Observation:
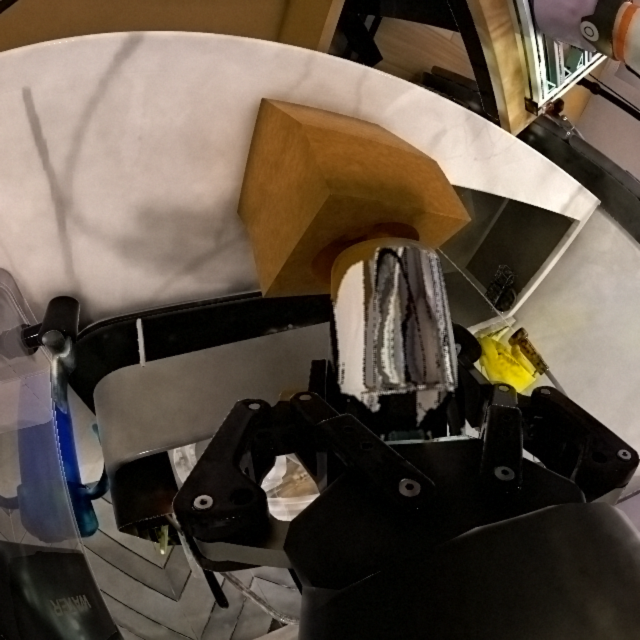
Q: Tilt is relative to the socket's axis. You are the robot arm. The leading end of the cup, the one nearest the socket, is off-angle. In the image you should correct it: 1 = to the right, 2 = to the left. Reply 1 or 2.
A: 2

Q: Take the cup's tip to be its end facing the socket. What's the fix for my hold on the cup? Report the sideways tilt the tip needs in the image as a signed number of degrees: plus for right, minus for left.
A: -15°

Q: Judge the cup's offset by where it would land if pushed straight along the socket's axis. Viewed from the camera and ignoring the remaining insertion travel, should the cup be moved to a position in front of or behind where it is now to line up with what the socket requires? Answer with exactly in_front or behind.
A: behind

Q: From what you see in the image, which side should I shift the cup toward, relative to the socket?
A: The left
